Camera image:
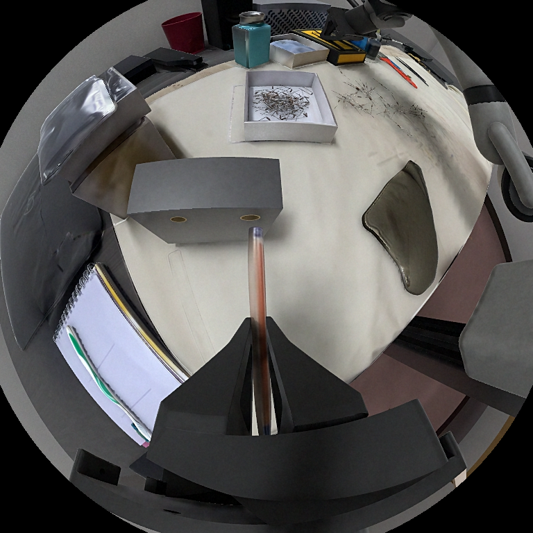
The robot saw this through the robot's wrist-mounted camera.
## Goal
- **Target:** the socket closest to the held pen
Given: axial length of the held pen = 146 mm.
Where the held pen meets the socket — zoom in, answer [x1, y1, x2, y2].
[190, 190, 300, 300]
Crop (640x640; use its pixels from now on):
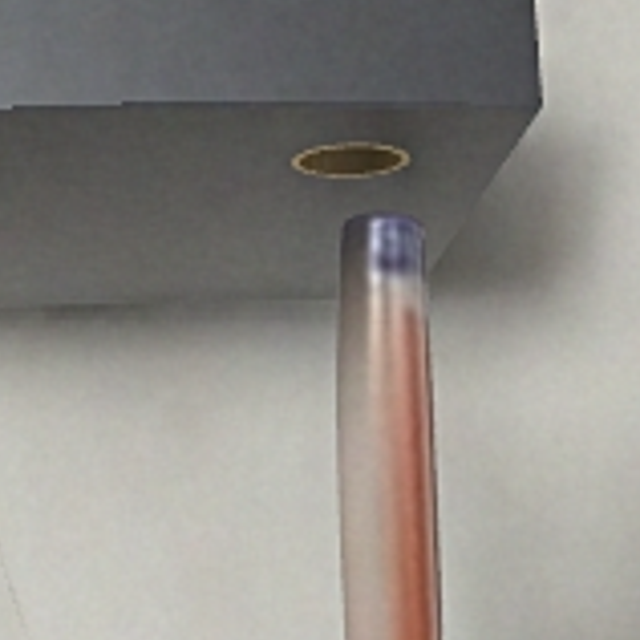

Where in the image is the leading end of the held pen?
x=381, y=228

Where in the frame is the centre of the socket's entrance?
x=350, y=161

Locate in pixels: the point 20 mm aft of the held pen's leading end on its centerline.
x=386, y=398

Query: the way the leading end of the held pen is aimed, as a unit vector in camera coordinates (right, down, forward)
[-0.04, -0.97, 0.26]

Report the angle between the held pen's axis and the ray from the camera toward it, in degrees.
64

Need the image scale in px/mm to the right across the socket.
8.8

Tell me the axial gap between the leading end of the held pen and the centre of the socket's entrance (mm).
8

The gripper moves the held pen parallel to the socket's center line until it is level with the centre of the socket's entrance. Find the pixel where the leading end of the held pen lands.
x=379, y=161

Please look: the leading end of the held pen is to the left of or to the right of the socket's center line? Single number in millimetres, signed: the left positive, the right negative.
-3

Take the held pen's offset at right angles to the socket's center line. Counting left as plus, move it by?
3 mm

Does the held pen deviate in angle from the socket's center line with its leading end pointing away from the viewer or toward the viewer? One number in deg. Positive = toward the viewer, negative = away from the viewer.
-10
